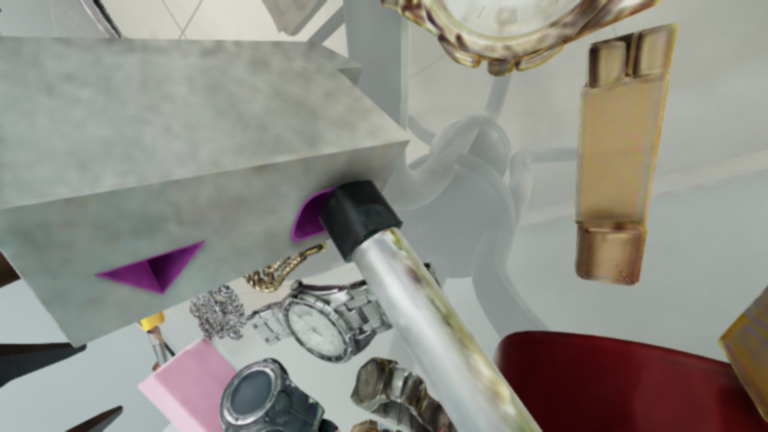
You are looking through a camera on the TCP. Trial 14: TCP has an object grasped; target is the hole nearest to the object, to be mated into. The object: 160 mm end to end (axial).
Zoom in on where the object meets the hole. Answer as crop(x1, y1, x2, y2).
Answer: crop(260, 90, 580, 410)
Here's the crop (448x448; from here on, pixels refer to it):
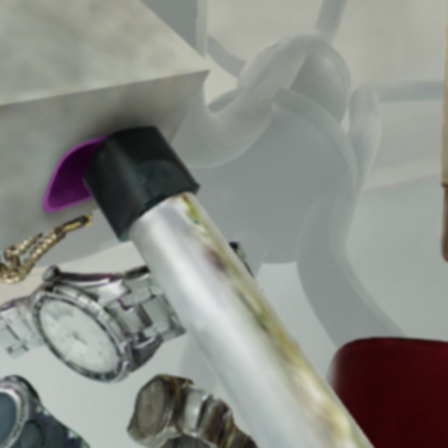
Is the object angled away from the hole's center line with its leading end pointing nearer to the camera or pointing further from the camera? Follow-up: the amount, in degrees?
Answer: further, 1°
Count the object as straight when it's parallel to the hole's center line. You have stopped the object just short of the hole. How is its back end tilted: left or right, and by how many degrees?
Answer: Left, 7°
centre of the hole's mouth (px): (88,172)
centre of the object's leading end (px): (118,151)
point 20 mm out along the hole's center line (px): (159,258)
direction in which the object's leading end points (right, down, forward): [-0.54, -0.76, 0.36]
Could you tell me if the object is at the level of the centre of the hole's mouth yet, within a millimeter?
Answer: yes
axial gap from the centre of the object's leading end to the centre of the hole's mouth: 0.5 mm
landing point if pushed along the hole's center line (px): (117,149)
